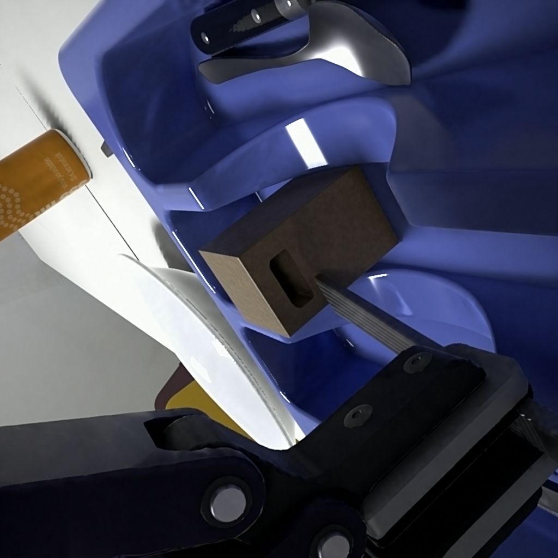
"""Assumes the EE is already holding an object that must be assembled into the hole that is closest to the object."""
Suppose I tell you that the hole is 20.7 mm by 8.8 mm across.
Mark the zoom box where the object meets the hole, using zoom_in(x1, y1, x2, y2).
zoom_in(210, 140, 490, 420)
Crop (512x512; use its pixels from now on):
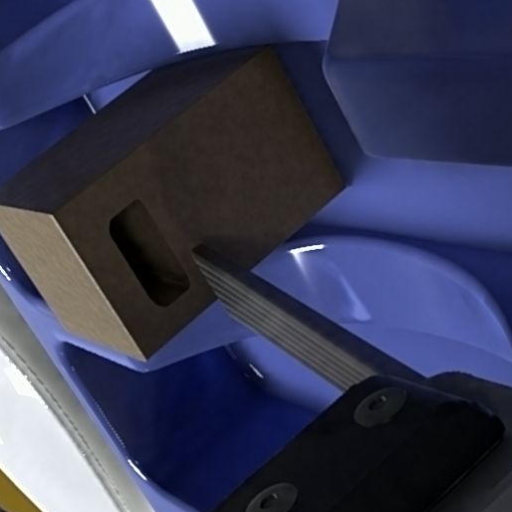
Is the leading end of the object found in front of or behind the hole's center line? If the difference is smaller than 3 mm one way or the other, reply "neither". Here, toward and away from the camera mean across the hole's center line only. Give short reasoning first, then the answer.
Leading end at (214, 279), hole at (149, 255)
Gap along the axis ≈ 9.9 mm
Pushed straight in, it lands at (186, 273)
Its miss has a component of 40.0 px away from the viewer
Scale that way ≈ 4.63 px/mm
Offset = 40.0 / 4.63 = 8.6 mm
Answer: Behind
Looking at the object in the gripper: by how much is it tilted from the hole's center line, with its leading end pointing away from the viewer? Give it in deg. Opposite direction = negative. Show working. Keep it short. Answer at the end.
Leading end at (214, 279)
50 mm back along its center line: (325, 350)
If it were straight, that would be at (399, 322)
The difference has a component of 58.5 px toward the viewer
At about 5.52 px/mm, that's 58.5 / 5.52 = 10.6 mm
Its back end leans asin(10.6 / 50) = 12° that way, so its leading end points away from the viewer
Answer: 12
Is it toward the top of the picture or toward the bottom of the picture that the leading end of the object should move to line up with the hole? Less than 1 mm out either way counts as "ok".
Up
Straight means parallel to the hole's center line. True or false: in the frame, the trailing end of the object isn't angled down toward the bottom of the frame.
False
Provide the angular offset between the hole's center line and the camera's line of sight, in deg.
29
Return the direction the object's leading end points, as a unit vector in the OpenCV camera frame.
[-0.24, -0.18, 0.96]
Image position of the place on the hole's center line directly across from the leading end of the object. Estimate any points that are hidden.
(176, 261)
